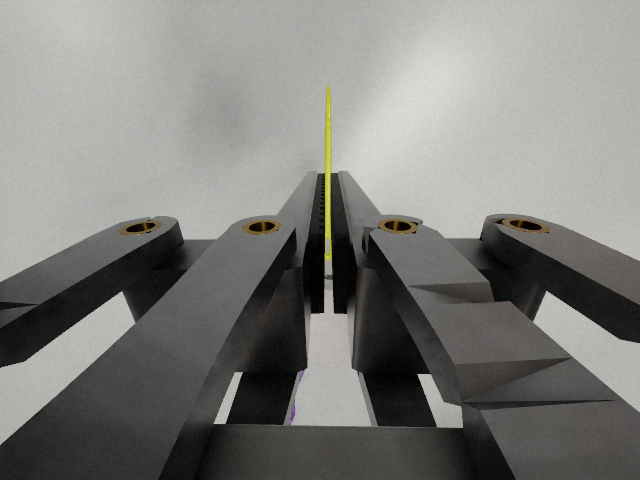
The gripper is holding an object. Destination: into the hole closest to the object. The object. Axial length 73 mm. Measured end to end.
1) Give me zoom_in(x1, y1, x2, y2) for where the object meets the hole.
zoom_in(280, 190, 400, 310)
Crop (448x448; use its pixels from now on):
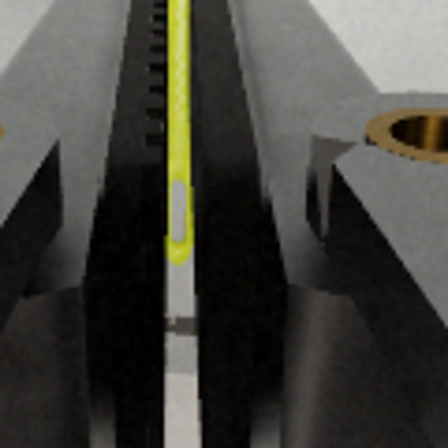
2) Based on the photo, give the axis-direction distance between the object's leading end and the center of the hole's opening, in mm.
6.6
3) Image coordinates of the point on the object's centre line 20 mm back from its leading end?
(178, 117)
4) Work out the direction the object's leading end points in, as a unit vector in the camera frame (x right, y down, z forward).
[0.01, 0.91, 0.42]
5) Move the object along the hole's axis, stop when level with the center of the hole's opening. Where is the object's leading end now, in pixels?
(172, 307)
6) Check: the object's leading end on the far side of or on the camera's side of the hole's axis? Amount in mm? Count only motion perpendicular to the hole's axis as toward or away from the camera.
3.8 mm to the far side
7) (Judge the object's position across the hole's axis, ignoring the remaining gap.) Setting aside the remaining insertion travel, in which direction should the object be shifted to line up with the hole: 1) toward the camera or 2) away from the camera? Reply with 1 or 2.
1
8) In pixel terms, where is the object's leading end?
(177, 263)
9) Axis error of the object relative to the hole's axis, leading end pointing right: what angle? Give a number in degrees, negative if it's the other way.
6
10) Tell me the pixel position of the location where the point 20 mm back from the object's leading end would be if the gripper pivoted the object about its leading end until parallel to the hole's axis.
(195, 118)
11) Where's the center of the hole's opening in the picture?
(186, 325)
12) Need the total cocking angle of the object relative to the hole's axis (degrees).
6
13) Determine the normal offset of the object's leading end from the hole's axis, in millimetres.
4.3
